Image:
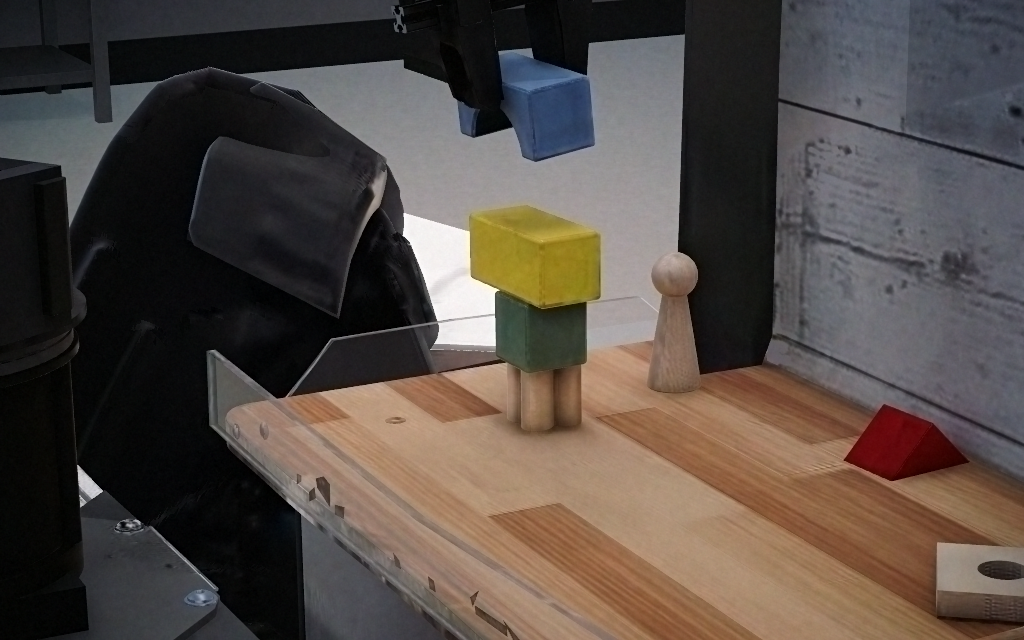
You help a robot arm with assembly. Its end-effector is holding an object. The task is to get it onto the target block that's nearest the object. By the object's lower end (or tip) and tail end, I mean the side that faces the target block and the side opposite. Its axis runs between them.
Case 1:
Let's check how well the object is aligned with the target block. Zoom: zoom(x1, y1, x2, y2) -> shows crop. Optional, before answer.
zoom(360, 30, 640, 310)
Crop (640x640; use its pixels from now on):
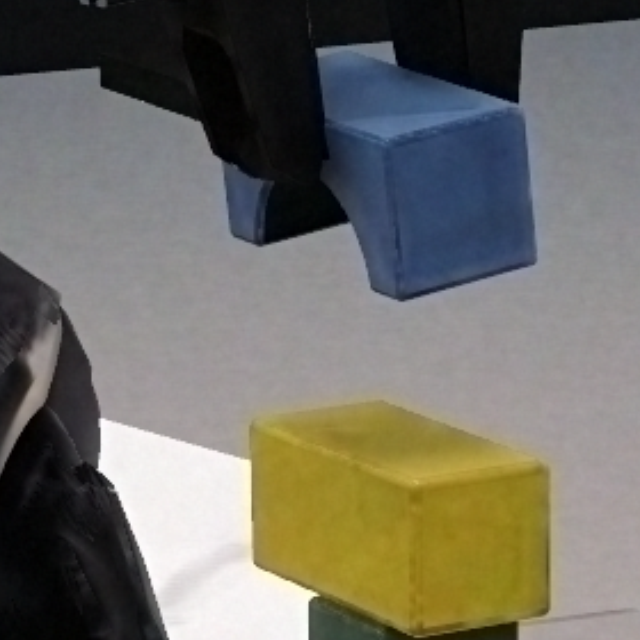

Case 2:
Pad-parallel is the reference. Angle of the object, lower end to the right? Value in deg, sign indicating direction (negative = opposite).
0

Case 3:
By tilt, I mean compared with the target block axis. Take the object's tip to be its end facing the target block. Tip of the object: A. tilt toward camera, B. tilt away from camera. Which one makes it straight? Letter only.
A

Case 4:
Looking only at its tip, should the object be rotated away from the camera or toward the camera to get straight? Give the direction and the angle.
Toward the camera, 6°

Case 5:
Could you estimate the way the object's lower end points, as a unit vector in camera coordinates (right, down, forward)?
[0.10, 0.93, 0.36]

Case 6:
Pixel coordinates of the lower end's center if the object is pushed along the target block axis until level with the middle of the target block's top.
[383, 428]

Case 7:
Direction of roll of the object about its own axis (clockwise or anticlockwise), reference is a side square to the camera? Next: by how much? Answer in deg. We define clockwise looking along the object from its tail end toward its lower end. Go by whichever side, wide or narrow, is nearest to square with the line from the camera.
Anticlockwise, 30 deg

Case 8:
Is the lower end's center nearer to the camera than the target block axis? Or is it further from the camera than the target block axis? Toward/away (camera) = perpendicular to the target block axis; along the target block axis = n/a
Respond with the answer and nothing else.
Further

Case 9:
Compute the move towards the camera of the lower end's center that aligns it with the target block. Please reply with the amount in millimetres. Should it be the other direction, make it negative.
7.3

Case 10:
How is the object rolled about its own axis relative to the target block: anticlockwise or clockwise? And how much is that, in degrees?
Anticlockwise, 1 deg

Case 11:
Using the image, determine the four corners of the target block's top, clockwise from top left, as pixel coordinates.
[245, 416], [382, 397], [554, 460], [412, 481]

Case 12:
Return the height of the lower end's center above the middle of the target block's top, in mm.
32.7 mm

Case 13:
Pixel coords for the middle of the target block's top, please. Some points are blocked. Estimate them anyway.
[396, 438]

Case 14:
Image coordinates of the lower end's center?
[381, 251]

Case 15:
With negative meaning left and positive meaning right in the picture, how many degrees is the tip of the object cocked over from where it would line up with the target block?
5°

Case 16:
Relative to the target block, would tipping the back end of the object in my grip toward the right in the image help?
Yes
